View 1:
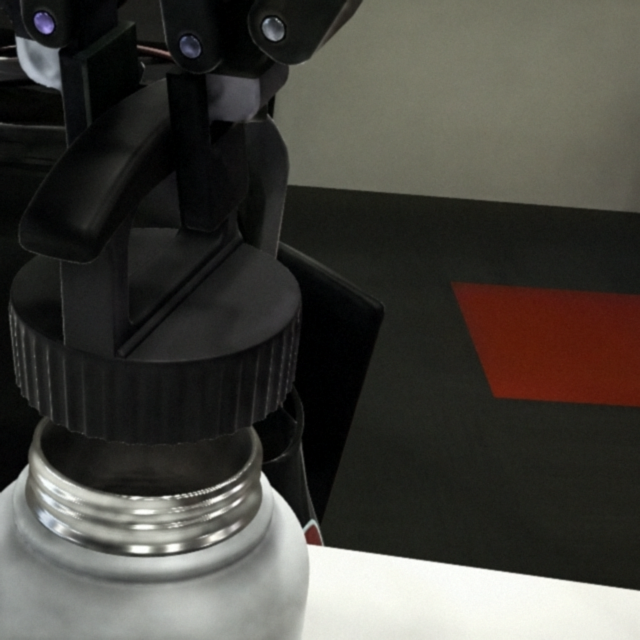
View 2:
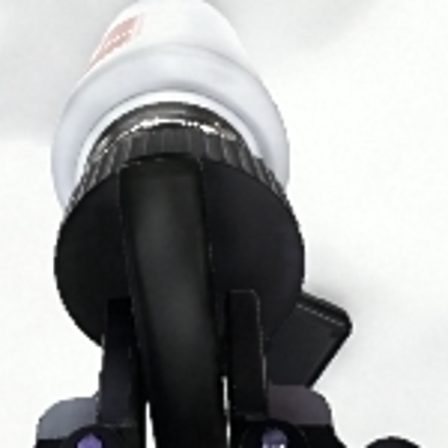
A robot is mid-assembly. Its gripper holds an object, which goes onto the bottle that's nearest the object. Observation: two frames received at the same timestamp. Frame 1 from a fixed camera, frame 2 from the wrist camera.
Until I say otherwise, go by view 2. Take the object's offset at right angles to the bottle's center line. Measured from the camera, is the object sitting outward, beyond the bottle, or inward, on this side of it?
Outward
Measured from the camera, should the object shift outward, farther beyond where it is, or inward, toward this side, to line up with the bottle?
Inward
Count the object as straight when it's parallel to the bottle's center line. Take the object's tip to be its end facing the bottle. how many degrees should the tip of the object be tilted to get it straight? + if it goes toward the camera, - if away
-4.4°
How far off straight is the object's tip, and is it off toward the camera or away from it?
4.4°, toward the camera
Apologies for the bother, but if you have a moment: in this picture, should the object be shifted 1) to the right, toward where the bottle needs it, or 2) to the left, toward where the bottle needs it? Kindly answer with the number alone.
2
